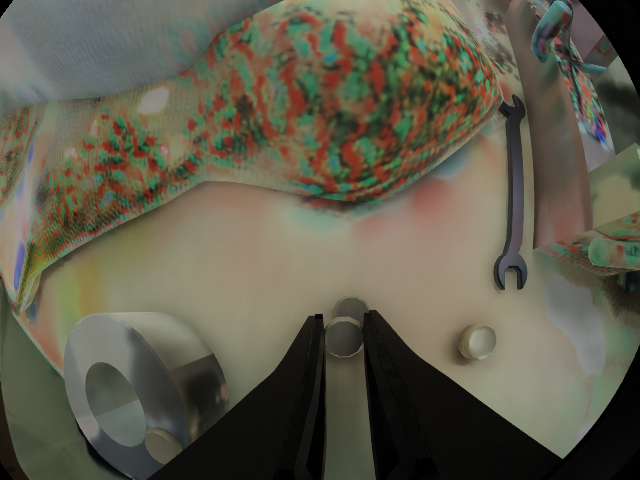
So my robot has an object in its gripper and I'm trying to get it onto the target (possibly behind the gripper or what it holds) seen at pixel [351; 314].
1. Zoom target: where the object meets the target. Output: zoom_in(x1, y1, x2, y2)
zoom_in(300, 280, 410, 390)
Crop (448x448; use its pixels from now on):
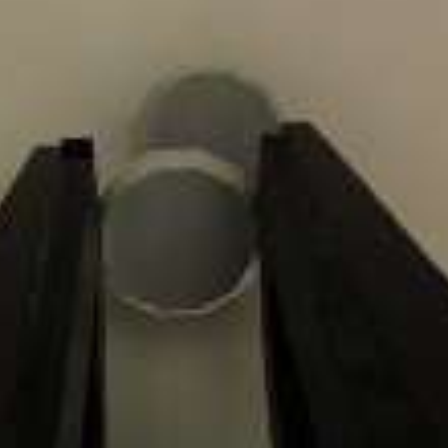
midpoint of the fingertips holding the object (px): [176, 185]

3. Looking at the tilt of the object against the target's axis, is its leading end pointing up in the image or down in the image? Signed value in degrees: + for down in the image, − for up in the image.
-8

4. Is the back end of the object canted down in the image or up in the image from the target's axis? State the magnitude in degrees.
8° down
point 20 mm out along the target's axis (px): [222, 158]
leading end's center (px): [177, 227]

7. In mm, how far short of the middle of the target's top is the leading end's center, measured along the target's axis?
Can't tell exactly when looking along the axis: about 3 to 15 mm. A side view would settle it.

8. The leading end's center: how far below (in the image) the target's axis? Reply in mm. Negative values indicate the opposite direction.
7.9
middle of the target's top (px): [211, 141]
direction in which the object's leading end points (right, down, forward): [0.06, 0.07, 1.00]

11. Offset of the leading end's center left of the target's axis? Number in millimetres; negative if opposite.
3.5

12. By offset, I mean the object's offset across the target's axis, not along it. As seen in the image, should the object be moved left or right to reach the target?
Right
